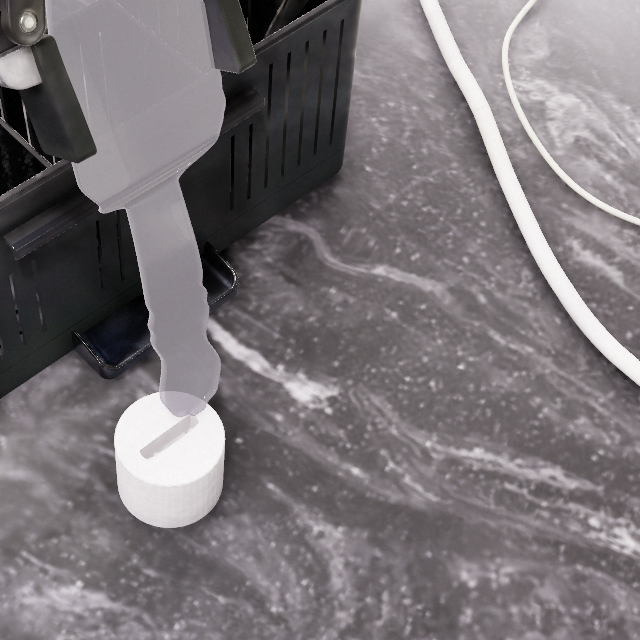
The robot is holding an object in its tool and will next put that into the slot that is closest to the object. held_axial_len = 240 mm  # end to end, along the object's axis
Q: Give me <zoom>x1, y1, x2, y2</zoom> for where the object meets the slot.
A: <zoom>60, 240, 310, 490</zoom>
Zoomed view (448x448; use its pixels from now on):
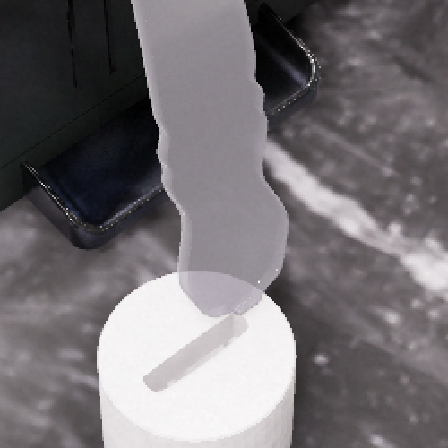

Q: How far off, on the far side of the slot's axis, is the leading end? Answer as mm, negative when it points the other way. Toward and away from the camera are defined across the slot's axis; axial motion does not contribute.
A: 10.5

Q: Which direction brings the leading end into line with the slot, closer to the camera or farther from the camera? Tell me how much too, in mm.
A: closer, 10.5 mm

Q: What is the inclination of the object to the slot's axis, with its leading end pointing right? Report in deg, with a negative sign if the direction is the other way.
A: 7

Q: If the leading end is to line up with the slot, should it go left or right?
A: left

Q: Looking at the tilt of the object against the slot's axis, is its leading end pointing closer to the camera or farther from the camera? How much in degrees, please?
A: closer, 10 degrees

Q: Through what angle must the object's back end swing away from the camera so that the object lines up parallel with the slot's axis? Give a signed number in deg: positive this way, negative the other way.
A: -10
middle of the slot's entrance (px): (197, 353)
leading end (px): (246, 308)
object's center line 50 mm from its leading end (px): (216, 142)
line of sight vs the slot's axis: 30 degrees
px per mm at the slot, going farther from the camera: 4.1
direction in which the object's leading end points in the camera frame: [0.06, 0.70, 0.71]

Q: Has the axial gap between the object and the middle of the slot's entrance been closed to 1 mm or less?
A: yes
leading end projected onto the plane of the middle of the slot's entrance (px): (246, 310)
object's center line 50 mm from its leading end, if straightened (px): (249, 175)
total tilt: 12 degrees
